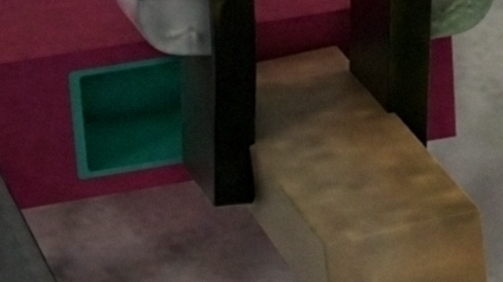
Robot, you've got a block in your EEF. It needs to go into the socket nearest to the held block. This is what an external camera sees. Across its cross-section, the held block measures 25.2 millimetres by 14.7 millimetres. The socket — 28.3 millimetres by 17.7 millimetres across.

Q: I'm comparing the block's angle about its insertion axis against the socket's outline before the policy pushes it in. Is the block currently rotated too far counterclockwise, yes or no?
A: Yes.
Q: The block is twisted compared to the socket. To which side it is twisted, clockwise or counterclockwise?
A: Counterclockwise
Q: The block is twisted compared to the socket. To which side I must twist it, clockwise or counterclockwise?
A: Clockwise
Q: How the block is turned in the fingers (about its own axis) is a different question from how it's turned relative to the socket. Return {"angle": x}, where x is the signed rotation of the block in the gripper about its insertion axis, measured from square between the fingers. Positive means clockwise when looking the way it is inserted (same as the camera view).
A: {"angle": -8}
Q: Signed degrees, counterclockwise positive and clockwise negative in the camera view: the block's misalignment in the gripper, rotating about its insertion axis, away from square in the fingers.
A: 8°
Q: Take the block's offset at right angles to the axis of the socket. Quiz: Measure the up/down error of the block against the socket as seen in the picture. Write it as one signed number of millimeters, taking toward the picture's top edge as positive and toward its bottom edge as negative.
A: +0.7 mm
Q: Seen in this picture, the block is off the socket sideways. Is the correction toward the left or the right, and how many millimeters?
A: Toward the left, 19.1 mm
